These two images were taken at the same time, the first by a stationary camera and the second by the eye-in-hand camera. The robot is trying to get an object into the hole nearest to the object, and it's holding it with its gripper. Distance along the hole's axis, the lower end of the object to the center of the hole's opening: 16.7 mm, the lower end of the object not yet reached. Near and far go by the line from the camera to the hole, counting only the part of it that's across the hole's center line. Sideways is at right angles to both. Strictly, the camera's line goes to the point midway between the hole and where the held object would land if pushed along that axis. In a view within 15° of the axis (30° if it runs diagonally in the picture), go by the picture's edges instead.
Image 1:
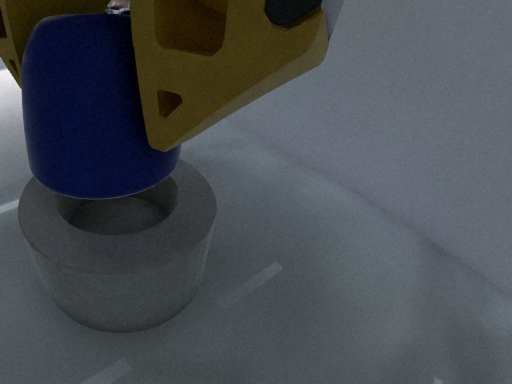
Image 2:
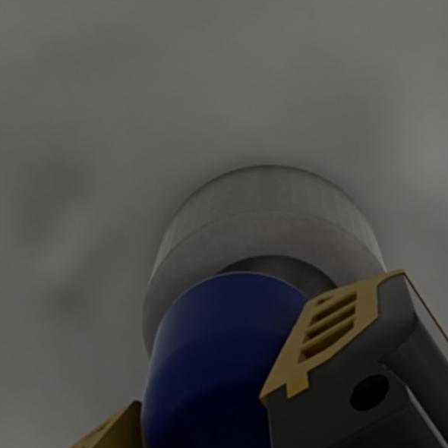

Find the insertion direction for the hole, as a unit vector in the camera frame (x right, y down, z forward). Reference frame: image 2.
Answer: [-0.02, -0.26, 0.97]
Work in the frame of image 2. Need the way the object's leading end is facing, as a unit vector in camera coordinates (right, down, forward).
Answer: [-0.05, -0.25, 0.97]
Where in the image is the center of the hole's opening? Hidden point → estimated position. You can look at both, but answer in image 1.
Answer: (116, 189)
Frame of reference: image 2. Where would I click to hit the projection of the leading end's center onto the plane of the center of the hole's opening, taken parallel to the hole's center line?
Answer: (244, 310)
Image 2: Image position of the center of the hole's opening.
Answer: (270, 327)
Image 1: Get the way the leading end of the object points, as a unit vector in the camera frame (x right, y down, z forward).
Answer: [-0.24, 0.83, 0.50]
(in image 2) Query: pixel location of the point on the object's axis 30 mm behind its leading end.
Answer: (242, 427)
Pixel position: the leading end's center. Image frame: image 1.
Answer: (104, 157)
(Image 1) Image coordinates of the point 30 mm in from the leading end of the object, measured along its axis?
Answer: (109, 48)
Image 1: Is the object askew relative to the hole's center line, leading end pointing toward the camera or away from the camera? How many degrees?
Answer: Toward, 1.5°
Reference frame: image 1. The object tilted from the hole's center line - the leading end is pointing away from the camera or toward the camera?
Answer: Toward
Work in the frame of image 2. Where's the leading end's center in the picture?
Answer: (242, 346)
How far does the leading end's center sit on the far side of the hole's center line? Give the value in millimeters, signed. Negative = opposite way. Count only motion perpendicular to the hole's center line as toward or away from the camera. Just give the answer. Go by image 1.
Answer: -8
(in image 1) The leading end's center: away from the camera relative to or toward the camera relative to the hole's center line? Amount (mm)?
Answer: Toward, 8 mm
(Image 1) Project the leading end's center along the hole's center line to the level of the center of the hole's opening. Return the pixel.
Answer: (106, 204)
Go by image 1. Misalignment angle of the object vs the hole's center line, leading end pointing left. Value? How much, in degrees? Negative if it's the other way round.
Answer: -0.6
